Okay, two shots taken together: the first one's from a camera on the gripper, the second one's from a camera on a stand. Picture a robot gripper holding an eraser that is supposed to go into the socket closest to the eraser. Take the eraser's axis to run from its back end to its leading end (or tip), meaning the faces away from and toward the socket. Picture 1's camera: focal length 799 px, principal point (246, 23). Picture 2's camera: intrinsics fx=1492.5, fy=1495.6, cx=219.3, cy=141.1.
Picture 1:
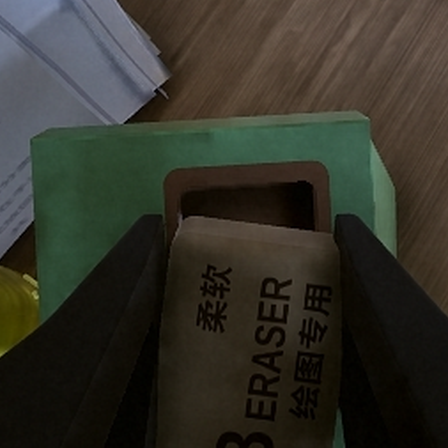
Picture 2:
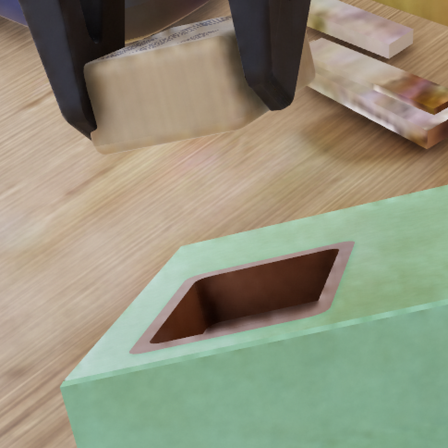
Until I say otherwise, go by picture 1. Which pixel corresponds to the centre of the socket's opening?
(252, 292)
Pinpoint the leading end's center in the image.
(246, 352)
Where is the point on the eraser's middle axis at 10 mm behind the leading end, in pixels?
(246, 380)
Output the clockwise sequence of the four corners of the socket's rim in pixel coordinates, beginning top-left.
(176, 188), (316, 180), (328, 395), (188, 404)
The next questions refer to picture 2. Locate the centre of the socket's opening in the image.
(250, 292)
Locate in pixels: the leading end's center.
(212, 117)
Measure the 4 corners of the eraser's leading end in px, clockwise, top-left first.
(91, 159), (185, 106), (321, 79), (245, 130)
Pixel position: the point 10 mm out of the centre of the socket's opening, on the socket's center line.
(234, 232)
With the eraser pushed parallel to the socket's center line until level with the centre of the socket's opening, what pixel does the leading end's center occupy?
(259, 291)
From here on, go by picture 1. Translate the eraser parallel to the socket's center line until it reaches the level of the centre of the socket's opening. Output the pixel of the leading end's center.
(243, 290)
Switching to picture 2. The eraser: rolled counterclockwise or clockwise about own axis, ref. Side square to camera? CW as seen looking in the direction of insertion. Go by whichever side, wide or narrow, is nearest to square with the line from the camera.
clockwise
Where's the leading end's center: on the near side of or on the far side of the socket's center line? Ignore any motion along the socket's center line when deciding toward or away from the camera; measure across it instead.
near side
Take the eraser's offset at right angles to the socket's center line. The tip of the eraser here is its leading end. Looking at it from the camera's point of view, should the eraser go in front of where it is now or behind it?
behind
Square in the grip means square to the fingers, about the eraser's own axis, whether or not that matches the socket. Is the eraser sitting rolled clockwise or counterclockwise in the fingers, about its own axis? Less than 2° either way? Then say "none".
clockwise
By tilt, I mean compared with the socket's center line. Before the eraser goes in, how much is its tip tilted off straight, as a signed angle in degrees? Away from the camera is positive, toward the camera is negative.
+2.0°
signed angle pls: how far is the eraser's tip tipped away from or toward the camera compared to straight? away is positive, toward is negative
+2.0°
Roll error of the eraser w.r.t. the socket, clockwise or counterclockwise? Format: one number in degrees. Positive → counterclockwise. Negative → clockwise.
-10.5
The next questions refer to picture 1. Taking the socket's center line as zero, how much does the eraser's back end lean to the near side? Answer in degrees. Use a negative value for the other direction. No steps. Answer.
1.8
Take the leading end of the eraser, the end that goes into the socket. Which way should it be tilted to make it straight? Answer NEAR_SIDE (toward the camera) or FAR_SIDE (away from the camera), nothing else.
NEAR_SIDE
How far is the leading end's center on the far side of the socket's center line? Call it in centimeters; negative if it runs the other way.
-0.1
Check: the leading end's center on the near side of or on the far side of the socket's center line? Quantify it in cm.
0.1 cm to the near side
